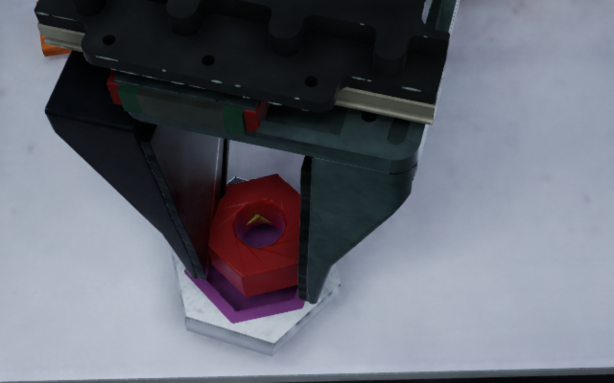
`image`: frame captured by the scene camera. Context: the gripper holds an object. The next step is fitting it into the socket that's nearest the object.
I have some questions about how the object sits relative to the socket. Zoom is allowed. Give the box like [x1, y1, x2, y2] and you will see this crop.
[130, 70, 380, 320]
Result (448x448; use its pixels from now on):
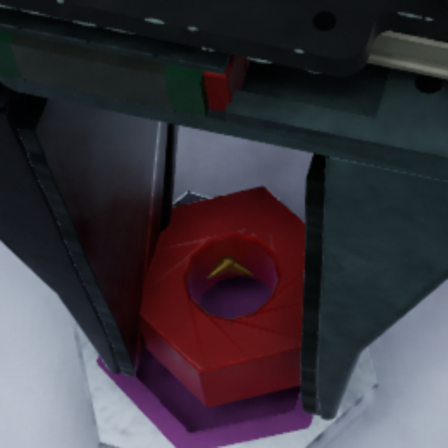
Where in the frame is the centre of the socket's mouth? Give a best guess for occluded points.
(222, 336)
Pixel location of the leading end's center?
(239, 315)
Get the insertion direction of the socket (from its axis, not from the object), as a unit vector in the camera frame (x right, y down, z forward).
[-0.08, 0.37, 0.92]
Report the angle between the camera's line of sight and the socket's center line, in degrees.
18
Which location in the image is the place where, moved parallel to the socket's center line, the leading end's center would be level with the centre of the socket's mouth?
(237, 326)
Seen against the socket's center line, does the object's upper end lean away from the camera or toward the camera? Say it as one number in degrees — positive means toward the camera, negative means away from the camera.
-6
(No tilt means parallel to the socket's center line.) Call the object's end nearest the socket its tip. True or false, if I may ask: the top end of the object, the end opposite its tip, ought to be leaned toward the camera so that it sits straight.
True
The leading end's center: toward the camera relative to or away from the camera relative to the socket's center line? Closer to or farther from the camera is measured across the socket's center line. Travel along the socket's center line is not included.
Away
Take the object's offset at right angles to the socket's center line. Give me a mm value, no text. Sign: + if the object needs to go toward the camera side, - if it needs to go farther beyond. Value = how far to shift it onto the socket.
1.9
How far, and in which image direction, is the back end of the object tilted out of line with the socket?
7° to the left
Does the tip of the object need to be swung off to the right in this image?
No.
